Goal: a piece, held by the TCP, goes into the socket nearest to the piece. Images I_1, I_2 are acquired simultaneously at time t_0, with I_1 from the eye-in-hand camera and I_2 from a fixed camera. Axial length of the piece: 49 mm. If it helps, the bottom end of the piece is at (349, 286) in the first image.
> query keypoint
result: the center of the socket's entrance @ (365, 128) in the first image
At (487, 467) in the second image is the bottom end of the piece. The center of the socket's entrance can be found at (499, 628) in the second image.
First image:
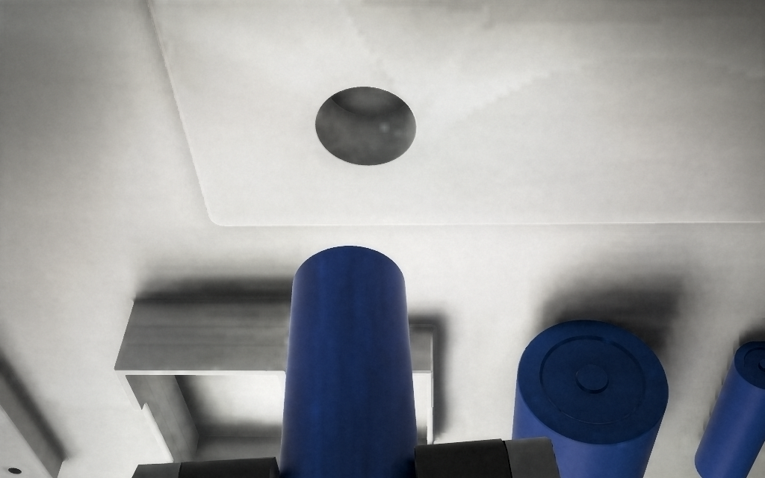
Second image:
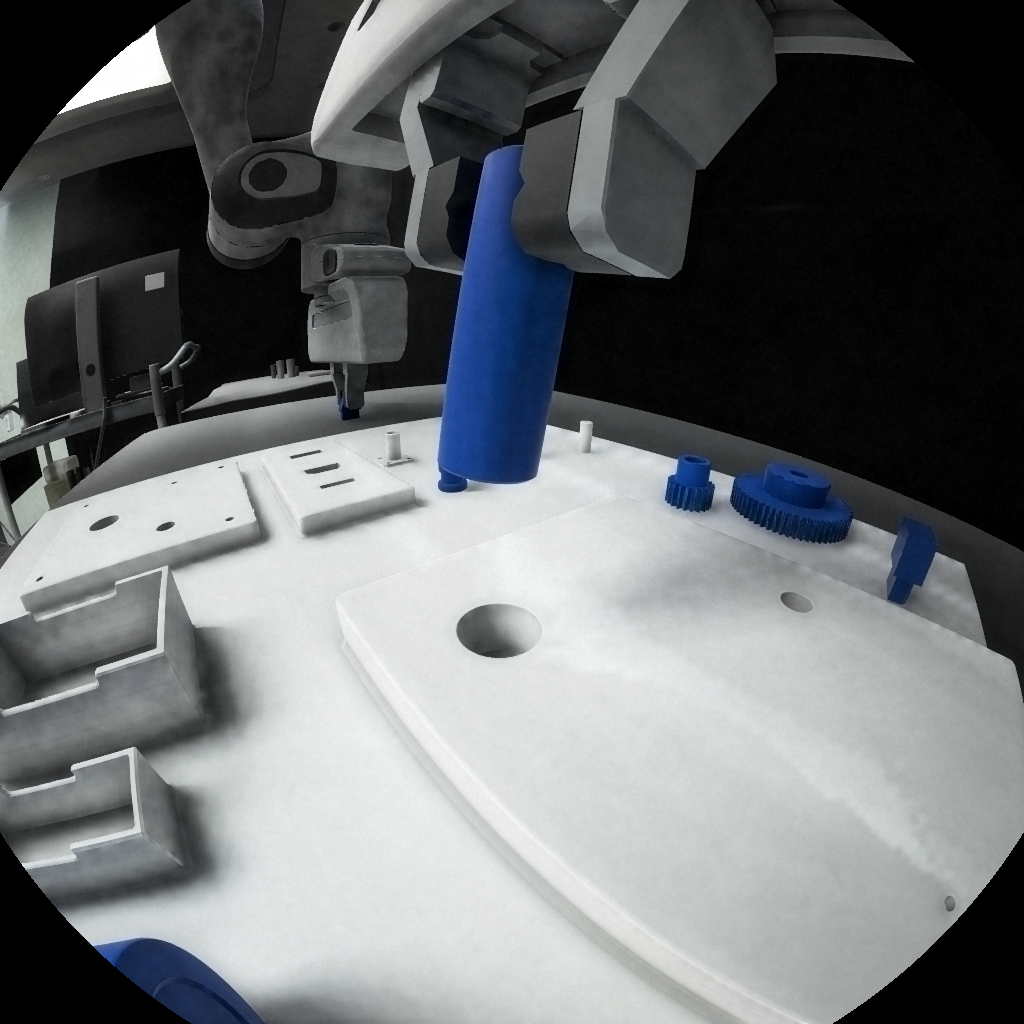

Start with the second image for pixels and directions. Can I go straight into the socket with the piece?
Not yet. Tilt the piece's rear end 8.4° left, pivoting on its leading end. Shift the piece 2.0 mm right and 0.5 mm away from the camera. Then slide it straight in.
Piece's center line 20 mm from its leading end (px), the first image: (349, 395)
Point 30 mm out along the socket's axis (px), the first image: (355, 262)
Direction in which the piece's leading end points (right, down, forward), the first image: [-0.03, -0.64, 0.77]
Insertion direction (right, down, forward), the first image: [0.04, -0.73, 0.68]
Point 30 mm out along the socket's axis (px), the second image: (499, 483)
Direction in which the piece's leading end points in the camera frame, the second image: [-0.16, 0.91, 0.38]
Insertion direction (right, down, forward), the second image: [-0.02, 0.92, 0.40]
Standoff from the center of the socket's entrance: 32.9 mm
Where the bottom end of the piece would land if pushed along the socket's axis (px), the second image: (489, 629)
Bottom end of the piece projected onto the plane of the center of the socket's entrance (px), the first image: (361, 137)
